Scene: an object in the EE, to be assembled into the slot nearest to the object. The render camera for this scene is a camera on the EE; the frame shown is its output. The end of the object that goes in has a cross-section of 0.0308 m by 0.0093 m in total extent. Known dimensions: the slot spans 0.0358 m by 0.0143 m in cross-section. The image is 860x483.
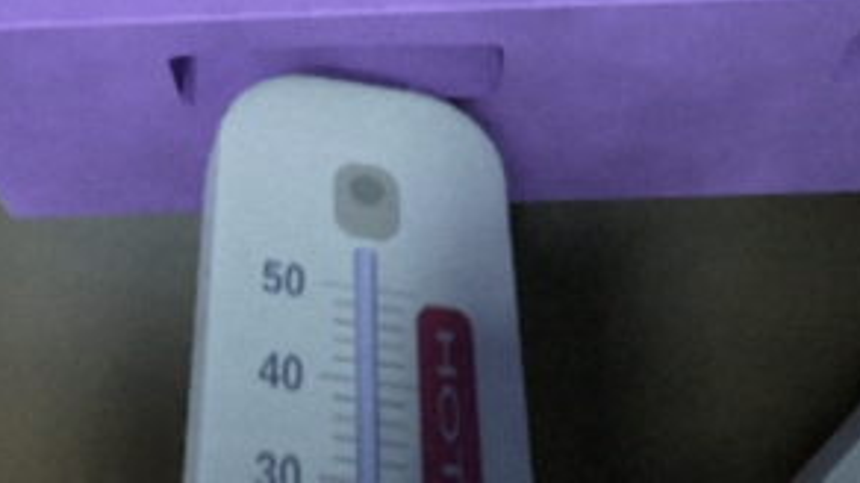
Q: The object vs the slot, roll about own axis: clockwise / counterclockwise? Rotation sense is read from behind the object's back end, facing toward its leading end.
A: clockwise
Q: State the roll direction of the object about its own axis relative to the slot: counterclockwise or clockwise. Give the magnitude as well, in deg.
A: 17 degrees clockwise
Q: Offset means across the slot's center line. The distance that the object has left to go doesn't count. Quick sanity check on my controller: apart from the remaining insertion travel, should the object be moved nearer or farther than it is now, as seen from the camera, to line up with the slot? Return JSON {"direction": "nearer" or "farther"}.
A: {"direction": "nearer"}
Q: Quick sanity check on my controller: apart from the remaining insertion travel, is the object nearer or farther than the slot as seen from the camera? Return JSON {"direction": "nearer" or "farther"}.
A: {"direction": "farther"}
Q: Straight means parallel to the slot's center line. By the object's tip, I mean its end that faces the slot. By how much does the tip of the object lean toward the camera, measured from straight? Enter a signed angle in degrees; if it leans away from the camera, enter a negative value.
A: -15°
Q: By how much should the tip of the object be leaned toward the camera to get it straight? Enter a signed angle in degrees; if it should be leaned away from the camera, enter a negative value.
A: 15°
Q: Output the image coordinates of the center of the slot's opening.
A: (337, 74)
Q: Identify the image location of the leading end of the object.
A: (354, 104)
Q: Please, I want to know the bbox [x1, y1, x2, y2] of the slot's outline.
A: [171, 44, 503, 106]
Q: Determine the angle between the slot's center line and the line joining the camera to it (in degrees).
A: 65
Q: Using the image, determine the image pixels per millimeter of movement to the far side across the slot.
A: 3.9
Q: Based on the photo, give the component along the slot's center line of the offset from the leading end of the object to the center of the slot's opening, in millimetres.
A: 3
